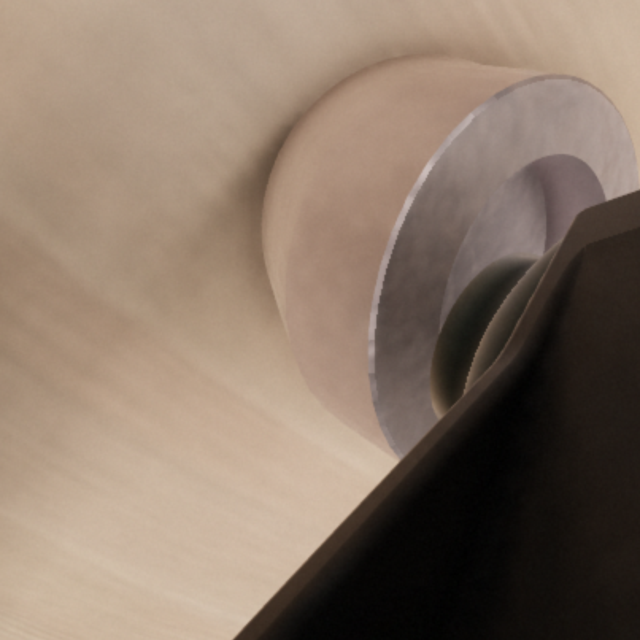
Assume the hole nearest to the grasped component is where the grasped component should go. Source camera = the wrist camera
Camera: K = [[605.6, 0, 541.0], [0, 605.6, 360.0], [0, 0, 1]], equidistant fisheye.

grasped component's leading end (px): (500, 346)
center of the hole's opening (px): (537, 291)
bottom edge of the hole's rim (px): (485, 419)
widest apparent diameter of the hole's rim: 278 px
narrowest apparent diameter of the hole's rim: 147 px
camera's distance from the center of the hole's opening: 14.2 cm
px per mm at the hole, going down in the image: 4.3
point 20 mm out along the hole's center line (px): (610, 319)
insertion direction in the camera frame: [-0.80, -0.36, 0.47]
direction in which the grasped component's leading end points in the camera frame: [-0.79, -0.37, 0.48]
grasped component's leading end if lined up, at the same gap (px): (599, 315)
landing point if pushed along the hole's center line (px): (431, 314)
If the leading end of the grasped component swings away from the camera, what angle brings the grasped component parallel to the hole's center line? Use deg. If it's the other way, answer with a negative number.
0
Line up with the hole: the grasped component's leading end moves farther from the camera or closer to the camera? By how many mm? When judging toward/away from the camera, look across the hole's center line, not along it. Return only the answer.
farther, 33 mm
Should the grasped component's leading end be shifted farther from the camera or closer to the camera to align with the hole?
farther
